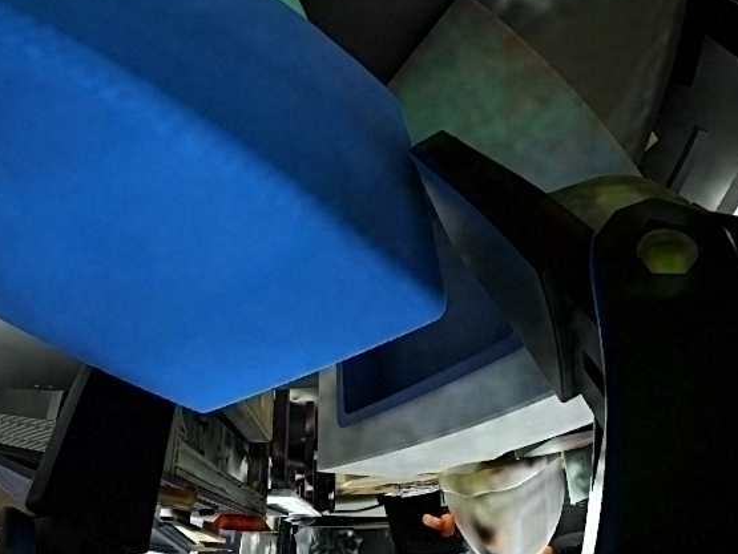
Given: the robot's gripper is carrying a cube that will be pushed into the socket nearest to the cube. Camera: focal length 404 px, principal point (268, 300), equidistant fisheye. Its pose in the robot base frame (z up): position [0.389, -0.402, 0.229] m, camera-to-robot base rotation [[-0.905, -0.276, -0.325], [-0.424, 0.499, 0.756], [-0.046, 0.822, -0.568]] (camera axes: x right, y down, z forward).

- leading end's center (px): (306, 257)
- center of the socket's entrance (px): (401, 284)
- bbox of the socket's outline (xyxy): [337, 144, 518, 417]
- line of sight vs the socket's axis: 54°
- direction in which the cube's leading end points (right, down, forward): [0.79, 0.44, 0.42]
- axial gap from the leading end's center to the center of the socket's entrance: 38.0 mm
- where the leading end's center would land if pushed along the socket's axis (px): (442, 308)
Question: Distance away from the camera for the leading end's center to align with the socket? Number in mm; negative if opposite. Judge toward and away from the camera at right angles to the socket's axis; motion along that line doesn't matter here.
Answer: 19.4
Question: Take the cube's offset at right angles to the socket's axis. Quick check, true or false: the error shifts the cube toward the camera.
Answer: True
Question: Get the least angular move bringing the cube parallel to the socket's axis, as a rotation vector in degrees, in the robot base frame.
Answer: [0, -5, 12]
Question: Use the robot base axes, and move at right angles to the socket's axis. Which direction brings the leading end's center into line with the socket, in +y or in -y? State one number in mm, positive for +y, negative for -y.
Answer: 12.3
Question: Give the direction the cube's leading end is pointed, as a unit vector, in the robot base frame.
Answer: [-0.98, 0.20, 0.09]
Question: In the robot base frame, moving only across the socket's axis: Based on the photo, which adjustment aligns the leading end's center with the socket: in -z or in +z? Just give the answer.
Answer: -z
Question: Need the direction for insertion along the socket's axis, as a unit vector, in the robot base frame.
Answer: [-1.00, 0.00, 0.00]
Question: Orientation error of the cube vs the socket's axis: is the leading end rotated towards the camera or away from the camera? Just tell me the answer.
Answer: away
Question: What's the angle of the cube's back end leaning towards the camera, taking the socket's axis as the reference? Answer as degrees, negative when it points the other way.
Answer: 5
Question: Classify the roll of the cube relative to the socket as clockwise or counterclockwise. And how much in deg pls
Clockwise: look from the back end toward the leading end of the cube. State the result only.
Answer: 0°
